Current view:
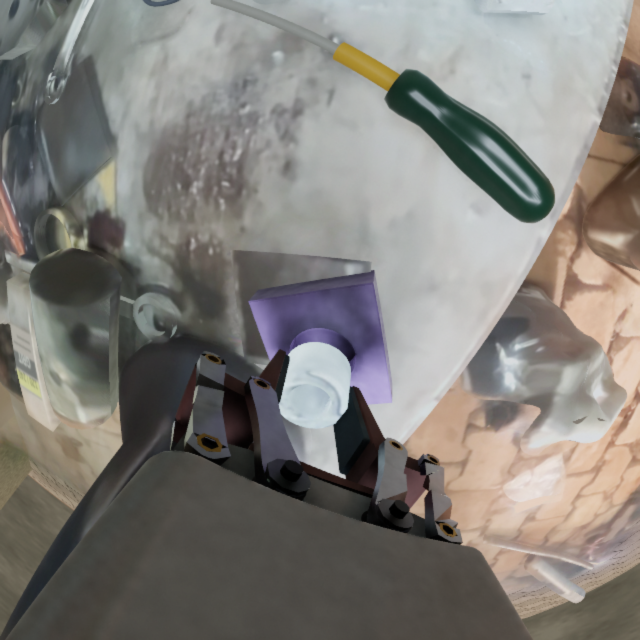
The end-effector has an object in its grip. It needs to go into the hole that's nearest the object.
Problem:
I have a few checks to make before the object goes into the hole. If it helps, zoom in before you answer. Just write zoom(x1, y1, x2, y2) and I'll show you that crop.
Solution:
zoom(250, 310, 360, 420)
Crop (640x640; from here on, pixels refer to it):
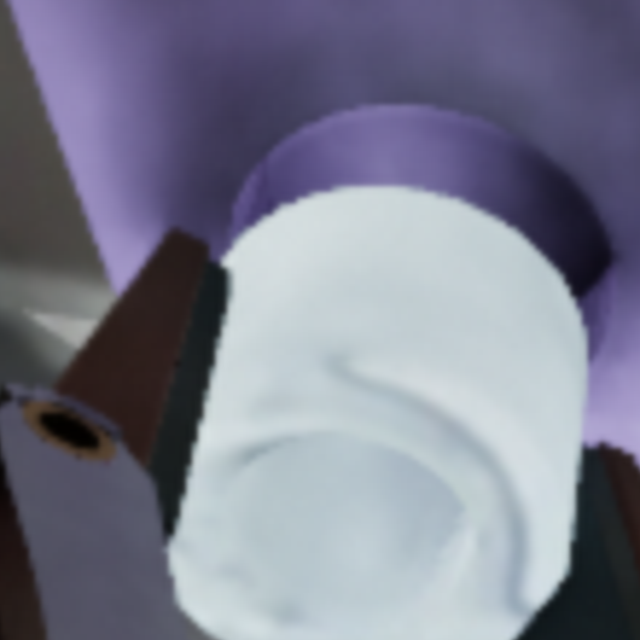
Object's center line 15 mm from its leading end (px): (370, 448)
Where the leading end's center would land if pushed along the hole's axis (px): (416, 278)
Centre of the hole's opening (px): (419, 275)
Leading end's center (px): (393, 353)
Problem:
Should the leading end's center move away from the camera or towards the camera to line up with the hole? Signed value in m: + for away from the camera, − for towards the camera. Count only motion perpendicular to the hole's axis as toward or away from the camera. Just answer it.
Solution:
-0.0006
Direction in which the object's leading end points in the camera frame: [0.14, -0.45, 0.88]
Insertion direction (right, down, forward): [0.18, -0.48, 0.86]
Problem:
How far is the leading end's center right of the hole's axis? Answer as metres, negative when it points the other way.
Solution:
-0.0002
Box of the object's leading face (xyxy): [204, 187, 586, 500]
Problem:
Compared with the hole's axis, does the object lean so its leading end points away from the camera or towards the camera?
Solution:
Away
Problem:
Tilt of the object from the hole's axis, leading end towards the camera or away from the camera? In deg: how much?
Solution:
3 degrees away
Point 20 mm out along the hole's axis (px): (382, 396)
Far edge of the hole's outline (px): (376, 416)
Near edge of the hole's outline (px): (468, 114)
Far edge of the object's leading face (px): (350, 492)
